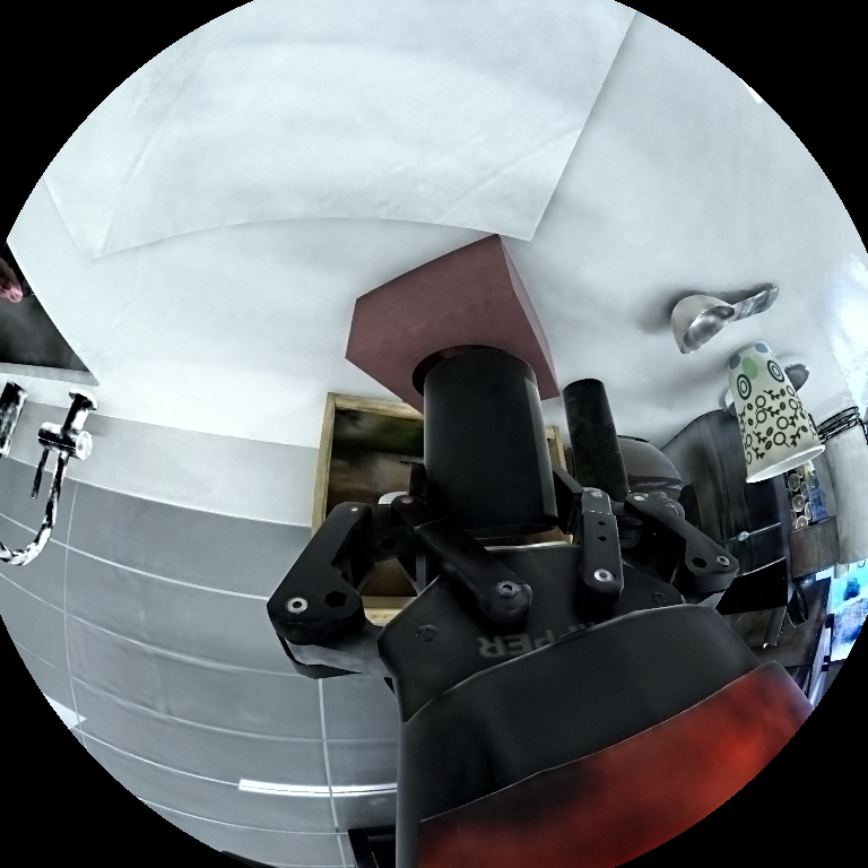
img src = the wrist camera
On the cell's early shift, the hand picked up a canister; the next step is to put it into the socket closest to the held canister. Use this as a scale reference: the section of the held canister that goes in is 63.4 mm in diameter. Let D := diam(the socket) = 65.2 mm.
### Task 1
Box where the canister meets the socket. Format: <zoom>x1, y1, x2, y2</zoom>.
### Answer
<zoom>260, 240, 610, 590</zoom>
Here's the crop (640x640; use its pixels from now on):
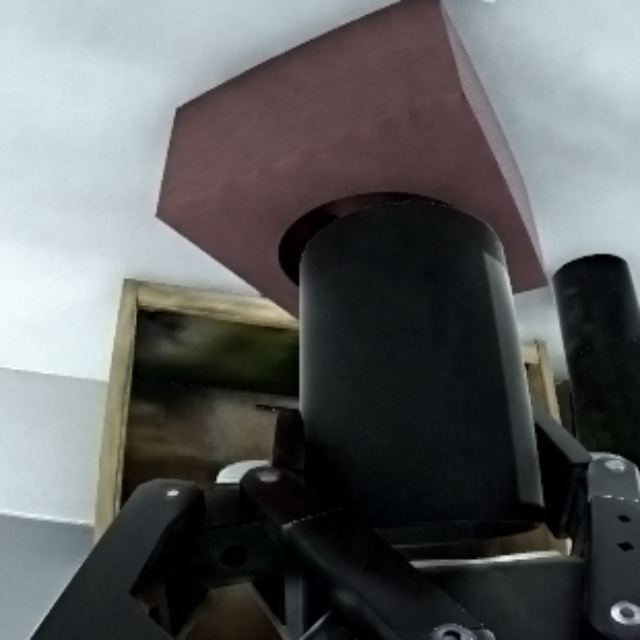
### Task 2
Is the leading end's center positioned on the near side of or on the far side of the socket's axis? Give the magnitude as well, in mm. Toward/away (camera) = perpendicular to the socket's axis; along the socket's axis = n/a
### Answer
near side, 3.7 mm
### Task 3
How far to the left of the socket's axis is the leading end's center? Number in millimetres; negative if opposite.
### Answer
-6.5
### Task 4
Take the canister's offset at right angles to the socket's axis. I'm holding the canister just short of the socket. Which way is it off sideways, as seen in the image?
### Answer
Right.
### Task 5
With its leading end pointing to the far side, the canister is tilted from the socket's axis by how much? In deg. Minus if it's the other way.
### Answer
-0.7
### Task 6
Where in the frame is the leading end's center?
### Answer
(401, 259)
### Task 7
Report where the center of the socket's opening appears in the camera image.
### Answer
(380, 256)
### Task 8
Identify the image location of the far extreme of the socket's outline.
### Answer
(385, 305)
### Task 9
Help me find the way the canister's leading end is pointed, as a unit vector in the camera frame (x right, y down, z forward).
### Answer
[-0.02, -0.92, 0.39]
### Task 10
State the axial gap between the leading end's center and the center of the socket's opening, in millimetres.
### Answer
4.1 mm
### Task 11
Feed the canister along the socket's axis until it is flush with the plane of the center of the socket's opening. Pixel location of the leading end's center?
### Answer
(400, 248)
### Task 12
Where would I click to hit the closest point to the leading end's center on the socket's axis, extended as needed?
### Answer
(381, 267)
